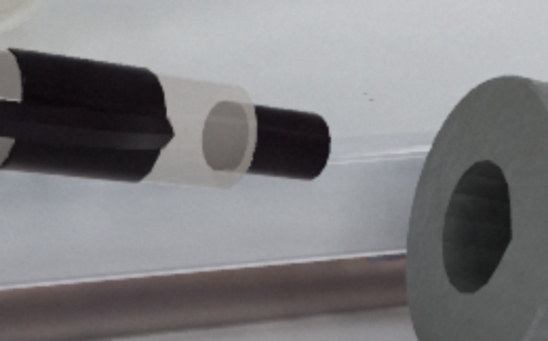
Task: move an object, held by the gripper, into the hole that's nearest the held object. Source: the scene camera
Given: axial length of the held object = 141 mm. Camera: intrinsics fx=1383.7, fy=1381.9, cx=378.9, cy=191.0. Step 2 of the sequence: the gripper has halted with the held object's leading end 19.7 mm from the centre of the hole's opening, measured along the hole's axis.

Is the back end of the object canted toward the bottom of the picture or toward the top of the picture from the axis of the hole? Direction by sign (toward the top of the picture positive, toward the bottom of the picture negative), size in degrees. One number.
-3
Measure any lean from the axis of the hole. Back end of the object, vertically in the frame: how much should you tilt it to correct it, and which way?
3°, up
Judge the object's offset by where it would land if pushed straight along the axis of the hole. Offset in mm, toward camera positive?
-2 mm
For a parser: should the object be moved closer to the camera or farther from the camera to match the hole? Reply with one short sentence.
It should be moved closer to the camera.
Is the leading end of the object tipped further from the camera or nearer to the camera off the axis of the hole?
Further
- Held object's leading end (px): (312, 147)
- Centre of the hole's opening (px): (476, 227)
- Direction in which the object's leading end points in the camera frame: [0.81, 0.08, 0.59]
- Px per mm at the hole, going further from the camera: 4.5
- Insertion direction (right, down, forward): [0.89, 0.16, 0.42]
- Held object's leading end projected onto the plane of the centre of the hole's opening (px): (476, 178)
